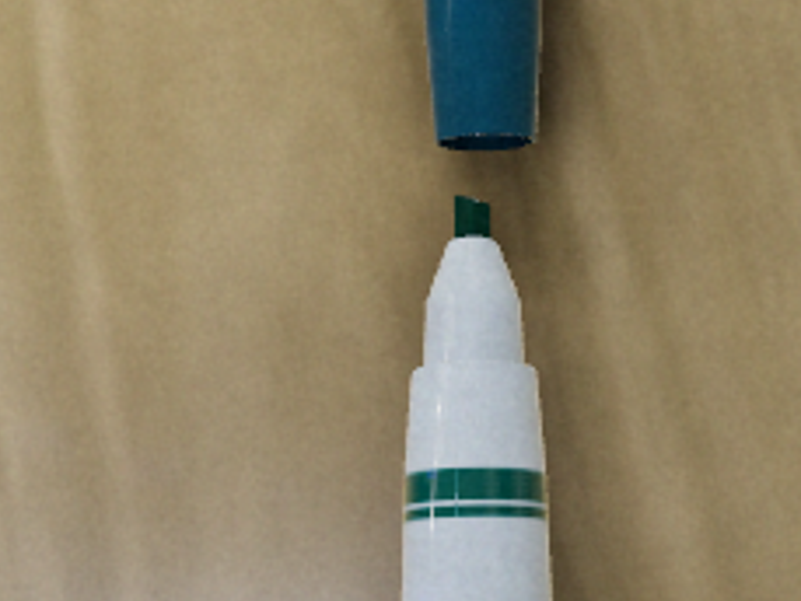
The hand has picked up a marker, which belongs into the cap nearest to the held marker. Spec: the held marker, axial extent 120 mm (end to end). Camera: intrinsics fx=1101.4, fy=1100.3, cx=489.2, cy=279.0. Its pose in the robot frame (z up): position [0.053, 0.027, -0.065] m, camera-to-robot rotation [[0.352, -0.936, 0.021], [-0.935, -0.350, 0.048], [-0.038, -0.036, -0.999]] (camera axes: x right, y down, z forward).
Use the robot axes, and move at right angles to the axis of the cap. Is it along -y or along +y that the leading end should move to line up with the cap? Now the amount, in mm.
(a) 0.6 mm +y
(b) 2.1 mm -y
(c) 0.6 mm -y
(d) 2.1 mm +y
b
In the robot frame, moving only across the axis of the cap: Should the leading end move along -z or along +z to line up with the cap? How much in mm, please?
Hard to tell from this view: somewhere between 11.0 mm -z and 1.0 mm +z. A closer look or another angle would help.
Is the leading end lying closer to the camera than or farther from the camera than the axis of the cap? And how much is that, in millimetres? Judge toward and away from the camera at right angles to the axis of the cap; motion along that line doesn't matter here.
Unclear from this view: probably between 7.0 mm closer and 5.0 mm farther. I'd look again from closer, or from another side.
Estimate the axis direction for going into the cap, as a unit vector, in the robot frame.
[0.93, 0.38, -0.01]
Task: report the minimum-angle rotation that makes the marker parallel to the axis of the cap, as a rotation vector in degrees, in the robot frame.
[6, -14, 0]
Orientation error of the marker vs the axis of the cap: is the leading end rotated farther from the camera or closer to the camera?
farther
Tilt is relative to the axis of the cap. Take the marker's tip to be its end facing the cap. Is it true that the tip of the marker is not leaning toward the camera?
Yes
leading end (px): (468, 192)
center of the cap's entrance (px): (485, 142)
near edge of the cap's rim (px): (485, 134)
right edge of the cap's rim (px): (533, 141)
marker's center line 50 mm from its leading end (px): (472, 585)
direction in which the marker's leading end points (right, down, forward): [-0.01, -0.95, 0.30]
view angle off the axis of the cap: 80 degrees
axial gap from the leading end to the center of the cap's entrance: 7.4 mm
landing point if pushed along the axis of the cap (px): (467, 137)
